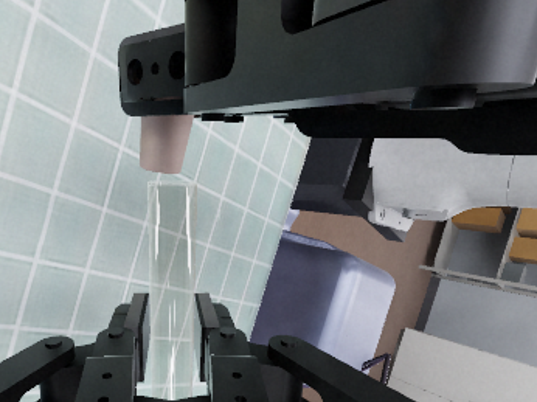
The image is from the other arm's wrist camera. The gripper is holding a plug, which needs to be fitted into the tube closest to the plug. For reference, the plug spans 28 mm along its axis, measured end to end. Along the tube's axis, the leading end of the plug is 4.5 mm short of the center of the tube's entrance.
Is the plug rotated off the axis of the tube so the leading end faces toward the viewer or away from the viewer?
Away

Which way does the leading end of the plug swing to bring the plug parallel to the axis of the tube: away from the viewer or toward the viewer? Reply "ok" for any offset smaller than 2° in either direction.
Toward

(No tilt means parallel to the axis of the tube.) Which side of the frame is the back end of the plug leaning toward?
Right

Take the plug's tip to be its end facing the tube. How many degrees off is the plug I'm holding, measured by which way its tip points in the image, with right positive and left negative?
-8°
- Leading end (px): (160, 169)
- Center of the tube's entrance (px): (172, 181)
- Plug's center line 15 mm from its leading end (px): (165, 126)
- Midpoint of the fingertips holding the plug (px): (169, 81)
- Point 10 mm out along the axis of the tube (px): (172, 154)
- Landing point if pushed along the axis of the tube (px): (160, 182)
